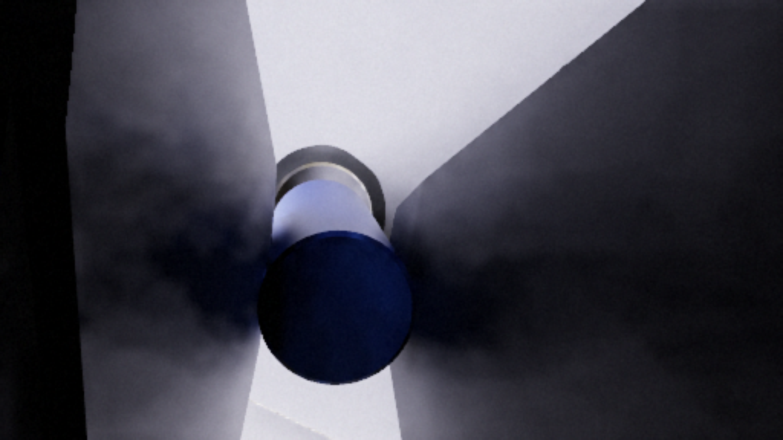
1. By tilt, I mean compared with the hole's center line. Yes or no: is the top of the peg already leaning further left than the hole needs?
no
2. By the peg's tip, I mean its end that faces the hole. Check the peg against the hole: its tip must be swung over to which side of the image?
Right
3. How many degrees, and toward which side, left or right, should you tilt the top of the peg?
3 degrees, left
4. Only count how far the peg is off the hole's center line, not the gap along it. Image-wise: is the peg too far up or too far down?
Too far down
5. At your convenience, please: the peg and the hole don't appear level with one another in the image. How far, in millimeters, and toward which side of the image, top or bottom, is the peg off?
Toward the bottom, 2.8 mm
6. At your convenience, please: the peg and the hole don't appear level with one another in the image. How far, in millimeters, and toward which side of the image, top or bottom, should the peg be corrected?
Toward the top, 2.8 mm
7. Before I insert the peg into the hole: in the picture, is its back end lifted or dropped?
Dropped
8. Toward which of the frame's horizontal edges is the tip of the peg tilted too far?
Toward the top edge
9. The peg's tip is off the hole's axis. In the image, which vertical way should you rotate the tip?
Down
